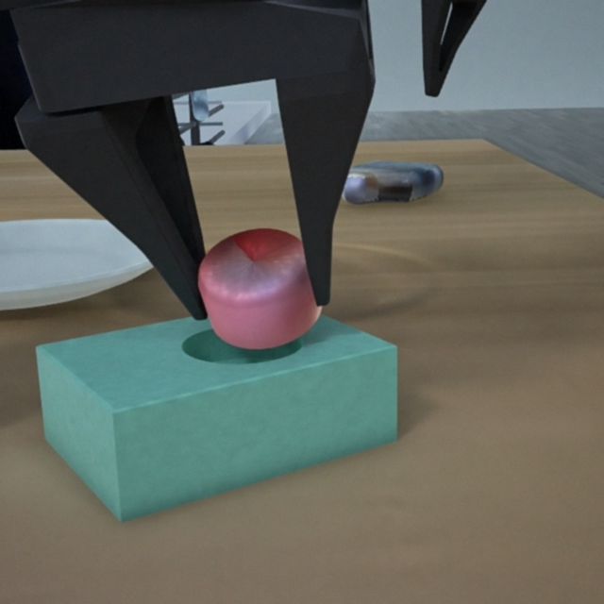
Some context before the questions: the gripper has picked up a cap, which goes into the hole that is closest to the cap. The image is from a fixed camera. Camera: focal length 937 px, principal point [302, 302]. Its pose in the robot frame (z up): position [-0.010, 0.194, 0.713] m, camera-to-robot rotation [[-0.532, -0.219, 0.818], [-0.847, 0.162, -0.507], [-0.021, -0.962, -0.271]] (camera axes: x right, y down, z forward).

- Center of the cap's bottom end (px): [265, 308]
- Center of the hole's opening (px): [242, 343]
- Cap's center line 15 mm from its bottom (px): [255, 267]
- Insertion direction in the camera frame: [0.02, 0.96, 0.27]
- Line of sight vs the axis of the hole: 71.8°
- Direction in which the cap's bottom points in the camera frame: [0.17, 0.74, 0.66]
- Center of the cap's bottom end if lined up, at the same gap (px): [241, 314]
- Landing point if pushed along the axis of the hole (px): [266, 336]
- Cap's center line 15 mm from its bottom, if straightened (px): [264, 256]

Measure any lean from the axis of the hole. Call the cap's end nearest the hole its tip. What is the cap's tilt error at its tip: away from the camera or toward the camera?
The tip is off by 25.4° away from the camera.

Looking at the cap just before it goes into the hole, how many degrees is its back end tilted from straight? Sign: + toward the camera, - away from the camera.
+25.4°

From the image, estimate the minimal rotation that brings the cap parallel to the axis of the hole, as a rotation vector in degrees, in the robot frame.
[21, 17, 0]

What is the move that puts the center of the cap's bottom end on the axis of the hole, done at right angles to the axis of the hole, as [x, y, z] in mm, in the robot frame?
[-1.8, 8.8, 0.0]

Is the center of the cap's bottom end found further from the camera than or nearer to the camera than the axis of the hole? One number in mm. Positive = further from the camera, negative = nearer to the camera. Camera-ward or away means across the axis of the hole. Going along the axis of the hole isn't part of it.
6

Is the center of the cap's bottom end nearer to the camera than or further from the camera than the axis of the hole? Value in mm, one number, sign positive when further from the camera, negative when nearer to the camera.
6

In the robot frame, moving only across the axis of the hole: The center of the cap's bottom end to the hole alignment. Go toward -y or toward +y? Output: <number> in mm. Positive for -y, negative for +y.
-9

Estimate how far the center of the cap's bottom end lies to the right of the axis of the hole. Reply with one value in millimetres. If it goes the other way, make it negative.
7

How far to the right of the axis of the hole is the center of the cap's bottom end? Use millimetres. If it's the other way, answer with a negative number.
7

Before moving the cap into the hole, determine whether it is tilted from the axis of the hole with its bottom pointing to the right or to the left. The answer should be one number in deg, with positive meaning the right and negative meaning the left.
9.9
